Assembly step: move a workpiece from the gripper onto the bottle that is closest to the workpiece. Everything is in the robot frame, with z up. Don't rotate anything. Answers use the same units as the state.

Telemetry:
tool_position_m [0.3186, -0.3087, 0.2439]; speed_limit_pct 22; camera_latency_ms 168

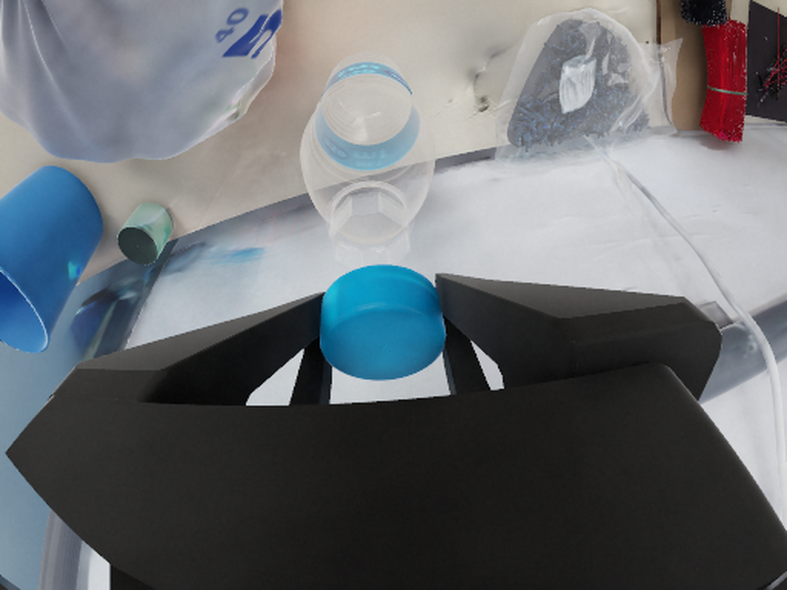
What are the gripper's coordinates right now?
[0.3186, -0.3087, 0.2439]
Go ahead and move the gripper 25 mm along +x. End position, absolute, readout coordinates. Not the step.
[0.3436, -0.3087, 0.2439]
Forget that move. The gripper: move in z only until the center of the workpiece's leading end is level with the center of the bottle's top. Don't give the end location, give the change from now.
[0.0000, 0.0000, -0.0262]
